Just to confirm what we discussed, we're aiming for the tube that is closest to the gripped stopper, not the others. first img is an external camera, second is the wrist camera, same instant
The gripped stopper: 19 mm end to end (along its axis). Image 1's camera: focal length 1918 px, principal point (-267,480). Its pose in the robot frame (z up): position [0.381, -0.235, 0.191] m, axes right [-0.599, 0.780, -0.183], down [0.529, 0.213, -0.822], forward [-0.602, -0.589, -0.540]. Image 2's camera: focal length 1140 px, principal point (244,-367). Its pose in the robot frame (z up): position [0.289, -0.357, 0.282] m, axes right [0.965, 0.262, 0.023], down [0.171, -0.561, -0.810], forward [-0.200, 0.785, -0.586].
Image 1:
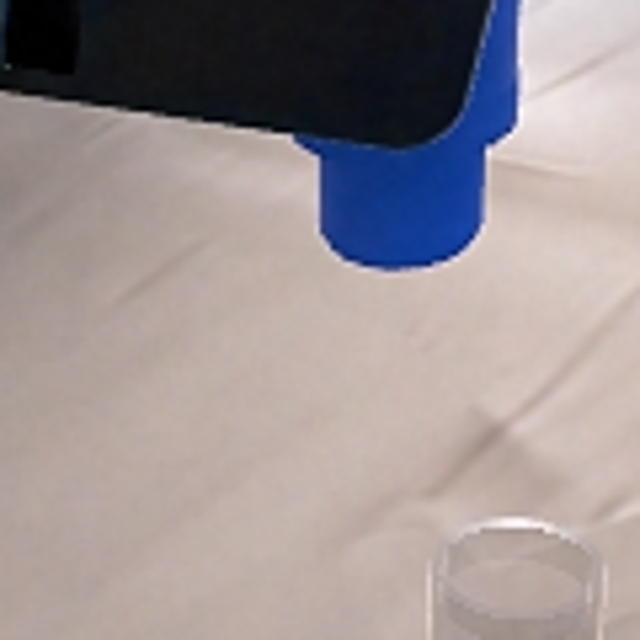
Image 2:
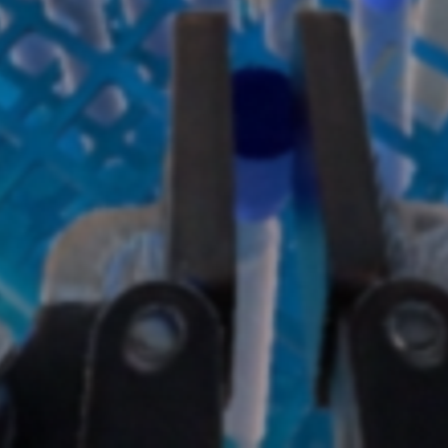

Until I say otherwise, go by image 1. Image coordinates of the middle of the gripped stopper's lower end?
(400,236)
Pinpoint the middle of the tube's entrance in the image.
(516,568)
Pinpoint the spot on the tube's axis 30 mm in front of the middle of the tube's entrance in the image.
(534,185)
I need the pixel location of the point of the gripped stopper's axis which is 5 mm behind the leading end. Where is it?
(400,166)
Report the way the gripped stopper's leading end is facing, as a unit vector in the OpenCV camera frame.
[0.18, 0.82, 0.55]
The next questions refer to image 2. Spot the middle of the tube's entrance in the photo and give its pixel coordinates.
(241,229)
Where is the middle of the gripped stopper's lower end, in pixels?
(253,189)
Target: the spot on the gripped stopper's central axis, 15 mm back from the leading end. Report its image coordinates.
(257,127)
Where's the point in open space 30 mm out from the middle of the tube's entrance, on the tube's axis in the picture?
(246,122)
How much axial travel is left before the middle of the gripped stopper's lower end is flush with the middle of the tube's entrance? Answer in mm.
27 mm
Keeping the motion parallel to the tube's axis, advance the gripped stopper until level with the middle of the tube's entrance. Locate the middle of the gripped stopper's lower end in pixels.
(248,282)
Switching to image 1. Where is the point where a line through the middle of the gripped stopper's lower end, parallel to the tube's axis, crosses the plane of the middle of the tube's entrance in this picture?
(398,567)
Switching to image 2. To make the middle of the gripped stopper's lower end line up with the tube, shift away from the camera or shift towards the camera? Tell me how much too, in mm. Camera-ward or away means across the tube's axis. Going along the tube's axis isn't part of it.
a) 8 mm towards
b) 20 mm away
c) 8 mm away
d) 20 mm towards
c
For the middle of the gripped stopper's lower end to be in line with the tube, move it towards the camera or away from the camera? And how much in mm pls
away, 8 mm
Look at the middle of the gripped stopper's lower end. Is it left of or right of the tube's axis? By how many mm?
right, 1 mm
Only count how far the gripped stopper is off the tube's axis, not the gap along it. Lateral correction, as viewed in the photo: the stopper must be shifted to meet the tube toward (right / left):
Left
